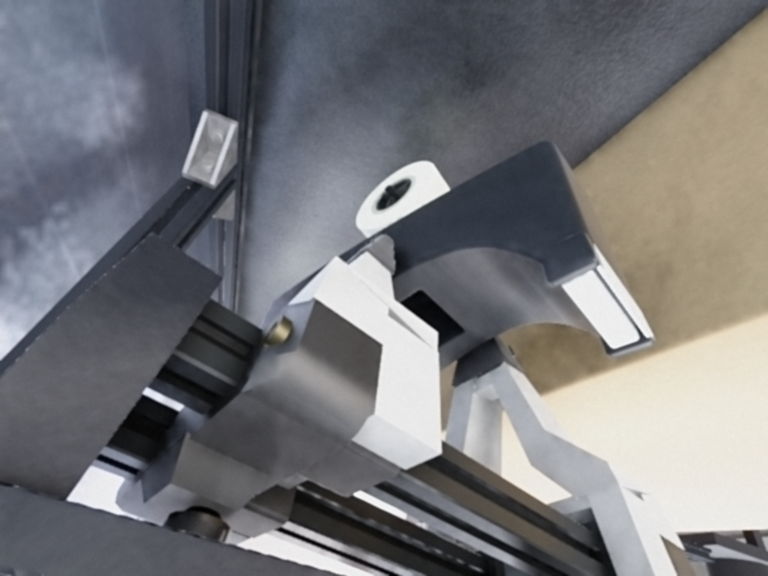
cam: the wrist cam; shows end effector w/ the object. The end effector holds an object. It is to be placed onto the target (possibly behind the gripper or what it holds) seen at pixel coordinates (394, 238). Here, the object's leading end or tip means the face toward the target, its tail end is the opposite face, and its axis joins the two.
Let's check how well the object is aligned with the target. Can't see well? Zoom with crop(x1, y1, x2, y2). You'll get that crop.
crop(240, 0, 690, 450)
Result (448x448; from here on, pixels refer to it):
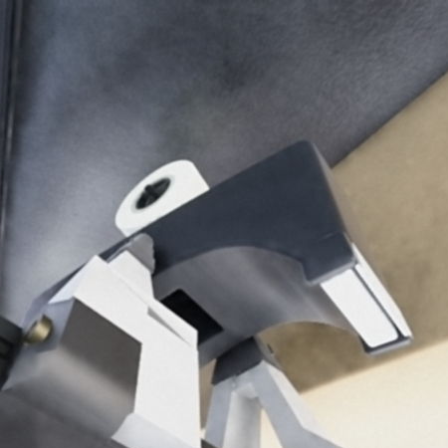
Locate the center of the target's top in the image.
[154, 237]
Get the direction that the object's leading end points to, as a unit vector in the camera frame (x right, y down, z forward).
[0.14, -0.67, 0.73]
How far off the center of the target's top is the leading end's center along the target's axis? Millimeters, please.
22 mm
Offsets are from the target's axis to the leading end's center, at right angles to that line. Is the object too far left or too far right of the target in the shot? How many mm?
Right, 9 mm
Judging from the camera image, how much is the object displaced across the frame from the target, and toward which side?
9 mm toward the right
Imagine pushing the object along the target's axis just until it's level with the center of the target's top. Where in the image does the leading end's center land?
[173, 238]
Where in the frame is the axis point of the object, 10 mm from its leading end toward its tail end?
[163, 285]
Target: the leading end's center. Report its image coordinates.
[165, 271]
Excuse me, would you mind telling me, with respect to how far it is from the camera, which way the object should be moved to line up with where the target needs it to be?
Farther from the camera
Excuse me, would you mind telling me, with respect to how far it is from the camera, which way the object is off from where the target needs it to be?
Too near the camera
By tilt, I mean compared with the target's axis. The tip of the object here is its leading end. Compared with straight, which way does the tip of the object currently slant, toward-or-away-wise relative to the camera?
Away from the camera
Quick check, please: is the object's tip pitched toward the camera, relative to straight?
No
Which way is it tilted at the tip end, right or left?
left
